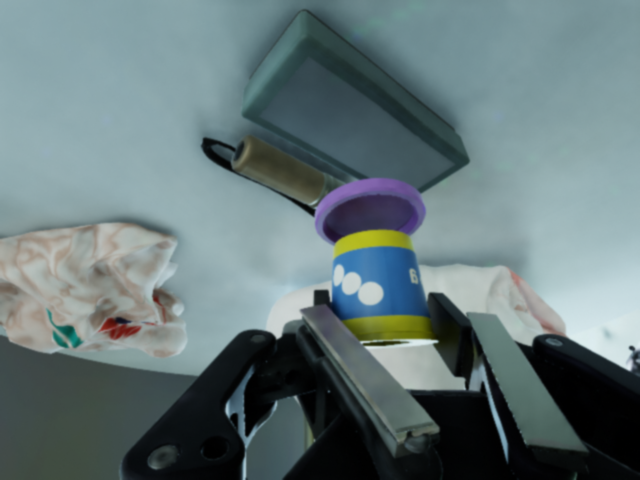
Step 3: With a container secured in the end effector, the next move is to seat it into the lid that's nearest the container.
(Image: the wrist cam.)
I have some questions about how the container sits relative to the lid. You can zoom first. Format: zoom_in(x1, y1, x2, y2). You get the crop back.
zoom_in(250, 140, 470, 360)
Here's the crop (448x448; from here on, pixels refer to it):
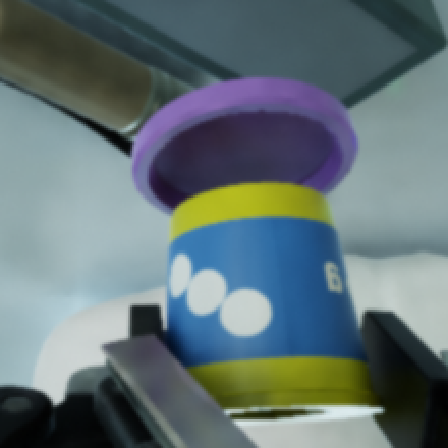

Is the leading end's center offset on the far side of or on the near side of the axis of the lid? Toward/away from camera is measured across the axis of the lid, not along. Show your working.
Leading end at (248, 212), lid at (243, 171)
Gap along the axis ≈ 4.8 mm
Pushed straight in, it lands at (246, 195)
Its miss has a component of 24.2 px to the far side
Scale that way ≈ 2.25 px/mm
Offset = 24.2 / 2.25 = 10.8 mm
Answer: Far side

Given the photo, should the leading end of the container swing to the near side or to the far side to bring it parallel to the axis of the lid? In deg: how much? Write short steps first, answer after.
If it were straight, the container would be seen about 60° from end-on
It's seen about 70° from end-on
Its rear end leans 70 - 60 = 10° to the far side, so its leading end points to the near side
Answer: Far side, 10 deg

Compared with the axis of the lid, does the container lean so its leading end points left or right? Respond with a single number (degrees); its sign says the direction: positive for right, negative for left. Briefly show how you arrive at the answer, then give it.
Leading end at (248, 212)
30 mm back along its center line: (260, 337)
If it were straight, that would be at (264, 331)
The difference has a component of 4.6 px left
At about 4.59 px/mm, that's 4.6 / 4.59 = 1.0 mm
Its rear end leans asin(1.0 / 30) = 2° that way, so its leading end points right
Answer: +2

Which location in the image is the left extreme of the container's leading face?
(169, 219)

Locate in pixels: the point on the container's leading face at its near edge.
(244, 182)

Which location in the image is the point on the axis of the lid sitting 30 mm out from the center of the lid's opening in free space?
(259, 291)

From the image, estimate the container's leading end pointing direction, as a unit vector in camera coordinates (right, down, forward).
[-0.03, -0.93, 0.36]

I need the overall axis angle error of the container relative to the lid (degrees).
10 deg
